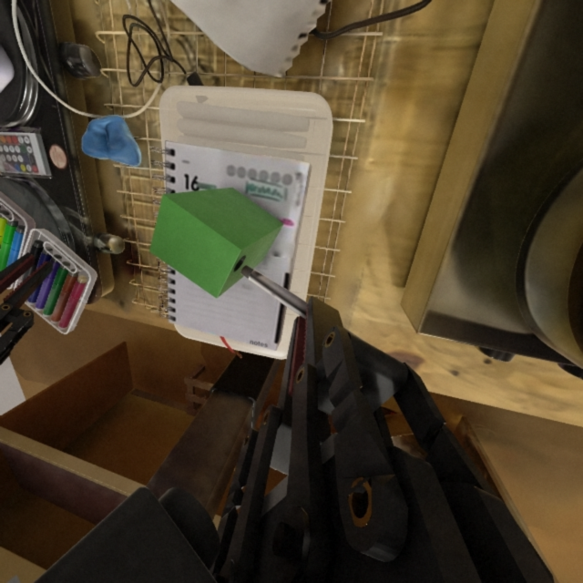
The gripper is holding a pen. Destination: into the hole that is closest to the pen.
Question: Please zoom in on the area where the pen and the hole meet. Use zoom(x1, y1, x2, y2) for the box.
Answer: zoom(190, 220, 290, 320)
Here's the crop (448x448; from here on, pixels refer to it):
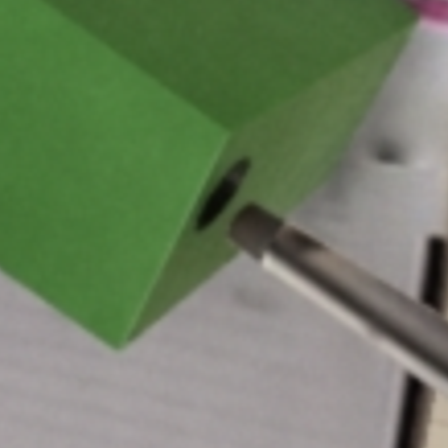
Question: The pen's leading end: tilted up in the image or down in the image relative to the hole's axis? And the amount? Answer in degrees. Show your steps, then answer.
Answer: Leading end at [238, 218]
30 mm back along its center line: [396, 324]
If it were straight, that would be at [393, 328]
The difference has a component of 5.2 px up in the image
At about 6.33 px/mm, that's 5.2 / 6.33 = 0.8 mm
Its tail end leans asin(0.8 / 30) = 2° that way, so its leading end points down in the image
So: Down, 2°
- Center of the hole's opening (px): [222, 194]
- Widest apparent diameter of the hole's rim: 79 px
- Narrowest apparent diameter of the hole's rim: 18 px
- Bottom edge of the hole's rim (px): [199, 227]
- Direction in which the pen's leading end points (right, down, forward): [-0.83, -0.55, 0.00]
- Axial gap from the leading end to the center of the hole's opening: 5.5 mm
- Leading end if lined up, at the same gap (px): [250, 214]
